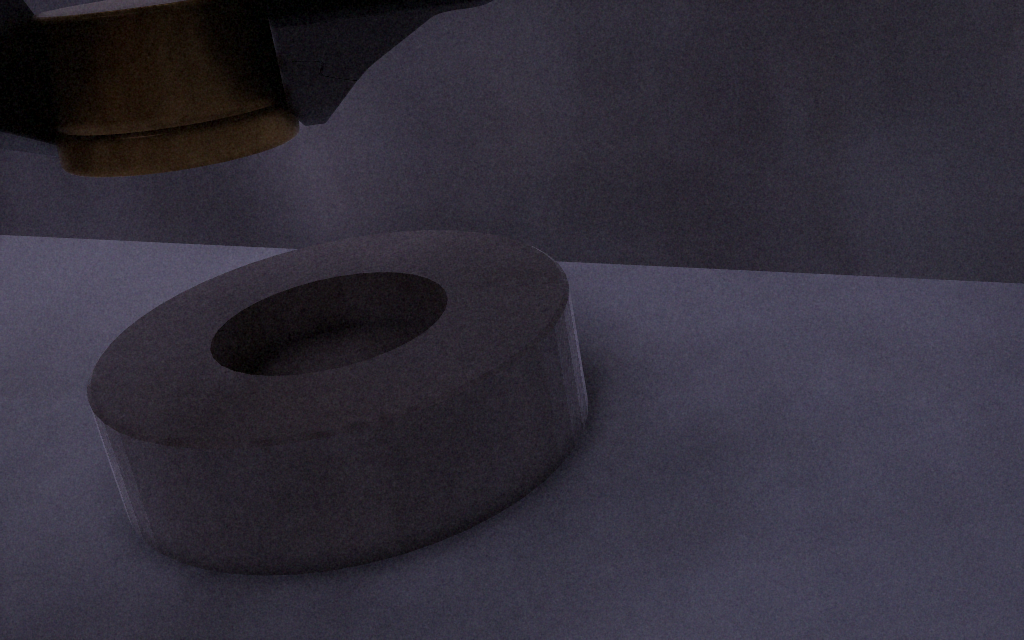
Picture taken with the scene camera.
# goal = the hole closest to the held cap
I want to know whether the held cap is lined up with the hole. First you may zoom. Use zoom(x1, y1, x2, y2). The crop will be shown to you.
zoom(20, 0, 650, 630)
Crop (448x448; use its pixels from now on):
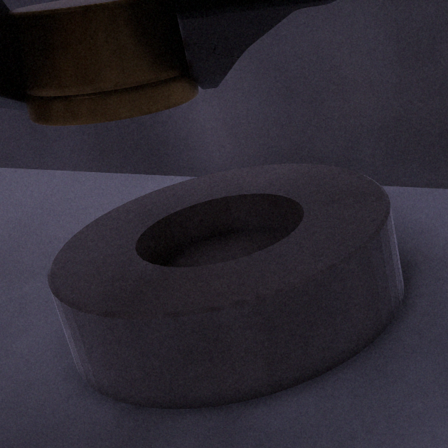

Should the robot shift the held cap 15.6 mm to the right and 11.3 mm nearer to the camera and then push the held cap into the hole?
Not yet. Swing the held cap's top 4 degrees to the left and 4 degrees nearer to the camera, pivoting on its lower end. Then make that move, and push it straight in.

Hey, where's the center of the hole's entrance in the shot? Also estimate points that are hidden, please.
x=220, y=227

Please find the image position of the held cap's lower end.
x=116, y=106

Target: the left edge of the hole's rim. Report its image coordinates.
x=135, y=249

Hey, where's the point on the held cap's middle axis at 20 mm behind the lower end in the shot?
x=97, y=17

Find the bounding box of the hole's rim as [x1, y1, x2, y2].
[135, 193, 303, 267]

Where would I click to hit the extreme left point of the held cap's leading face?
x=29, y=120

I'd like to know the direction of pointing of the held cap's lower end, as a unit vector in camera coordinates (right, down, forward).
[0.12, 0.94, 0.32]

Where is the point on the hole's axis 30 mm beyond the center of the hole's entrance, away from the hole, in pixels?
x=189, y=104

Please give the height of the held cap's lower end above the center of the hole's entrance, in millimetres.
30.4 mm

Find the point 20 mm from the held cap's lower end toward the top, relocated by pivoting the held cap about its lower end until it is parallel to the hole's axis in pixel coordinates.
x=91, y=19

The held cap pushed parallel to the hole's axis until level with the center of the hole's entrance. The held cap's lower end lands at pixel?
x=150, y=227

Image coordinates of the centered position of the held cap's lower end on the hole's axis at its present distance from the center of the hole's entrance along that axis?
x=188, y=102
